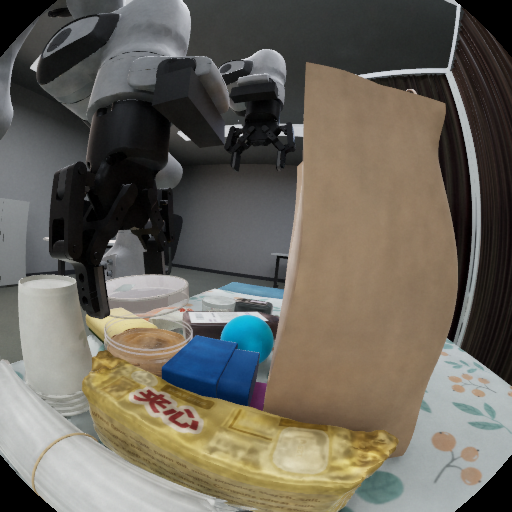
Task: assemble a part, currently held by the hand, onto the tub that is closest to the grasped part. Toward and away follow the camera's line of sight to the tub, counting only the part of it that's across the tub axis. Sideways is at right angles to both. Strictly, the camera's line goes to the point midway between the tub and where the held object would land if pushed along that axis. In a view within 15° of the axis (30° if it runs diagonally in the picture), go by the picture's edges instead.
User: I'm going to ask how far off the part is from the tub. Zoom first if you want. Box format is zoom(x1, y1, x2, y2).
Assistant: zoom(60, 250, 220, 410)
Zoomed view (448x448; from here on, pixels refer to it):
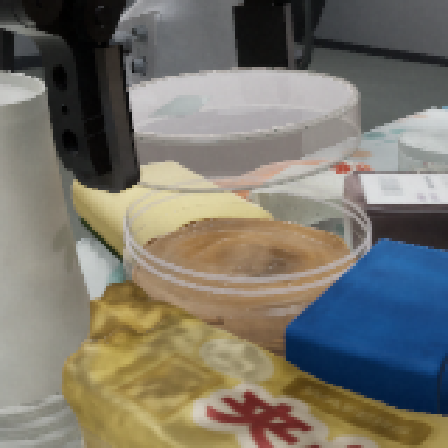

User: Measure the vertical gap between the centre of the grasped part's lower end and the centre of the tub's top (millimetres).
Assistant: 24.2

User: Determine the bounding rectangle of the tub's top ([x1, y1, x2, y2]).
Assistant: [122, 176, 372, 278]

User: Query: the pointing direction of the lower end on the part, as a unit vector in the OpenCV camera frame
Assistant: [-0.01, 0.99, 0.12]

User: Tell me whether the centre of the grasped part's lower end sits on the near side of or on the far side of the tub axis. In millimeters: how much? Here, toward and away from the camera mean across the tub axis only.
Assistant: Hard to tell from this view: somewhere between 2.0 mm to the far side and 12.0 mm to the far side. A closer look or another angle would help.

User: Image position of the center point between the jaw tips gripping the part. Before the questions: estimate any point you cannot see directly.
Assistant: [203, 150]

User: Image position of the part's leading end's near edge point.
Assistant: [230, 192]

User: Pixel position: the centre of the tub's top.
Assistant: [247, 218]

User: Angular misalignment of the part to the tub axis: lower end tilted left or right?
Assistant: Right

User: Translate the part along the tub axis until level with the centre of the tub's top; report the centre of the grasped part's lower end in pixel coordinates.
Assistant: [232, 214]

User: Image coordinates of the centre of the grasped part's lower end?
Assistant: [231, 141]

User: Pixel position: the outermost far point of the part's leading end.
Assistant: [232, 107]
